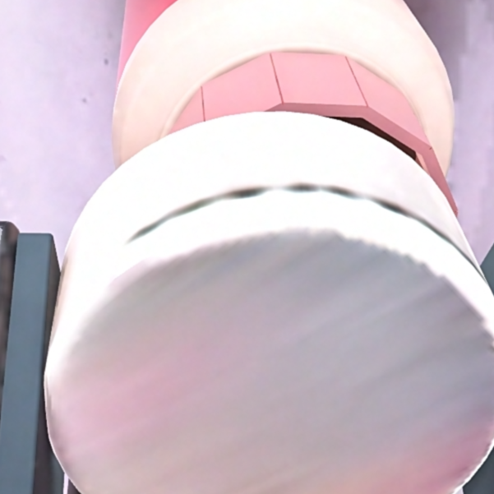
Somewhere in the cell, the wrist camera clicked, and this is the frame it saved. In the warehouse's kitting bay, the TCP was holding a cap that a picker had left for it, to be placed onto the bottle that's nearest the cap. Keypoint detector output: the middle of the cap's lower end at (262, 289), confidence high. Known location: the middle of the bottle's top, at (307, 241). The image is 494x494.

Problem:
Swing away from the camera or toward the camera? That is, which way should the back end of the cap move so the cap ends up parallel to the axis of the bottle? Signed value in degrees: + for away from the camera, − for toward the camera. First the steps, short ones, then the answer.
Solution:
Leading end at (262, 289)
10 mm back along its center line: (271, 351)
If it were straight, that would be at (272, 349)
The difference has a component of 2.1 px away from the camera
At about 8.33 px/mm, that's 2.1 / 8.33 = 0.3 mm
Its back end leans asin(0.3 / 10) = 2° that way, so its leading end points toward the camera
Answer: -2
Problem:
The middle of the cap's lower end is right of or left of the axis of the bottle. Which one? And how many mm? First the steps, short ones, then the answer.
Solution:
Leading end at (262, 289), bottle at (307, 241)
Gap along the axis ≈ 13.4 mm
Pushed straight on, it lands at (252, 222)
Its miss has a component of 50.4 px left
Scale that way ≈ 8.65 px/mm
Offset = 50.4 / 8.65 = 5.8 mm
Answer: Left, 5.8 mm
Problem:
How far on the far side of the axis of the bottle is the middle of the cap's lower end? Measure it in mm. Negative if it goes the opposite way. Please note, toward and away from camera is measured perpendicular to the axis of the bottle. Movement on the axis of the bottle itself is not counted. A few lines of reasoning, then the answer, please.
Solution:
Leading end at (262, 289), bottle at (307, 241)
Gap along the axis ≈ 13.4 mm
Pushed straight on, it lands at (252, 222)
Its miss has a component of 28.9 px toward the camera
Scale that way ≈ 7.34 px/mm
Offset = 28.9 / 7.34 = 3.9 mm
Answer: -3.9
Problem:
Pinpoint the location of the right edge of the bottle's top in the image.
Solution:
(457, 211)
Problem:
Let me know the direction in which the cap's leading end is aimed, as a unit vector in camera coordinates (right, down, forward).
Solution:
[-0.05, -0.57, 0.82]
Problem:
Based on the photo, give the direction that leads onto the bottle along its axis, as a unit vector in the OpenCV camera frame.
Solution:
[-0.05, -0.55, 0.83]
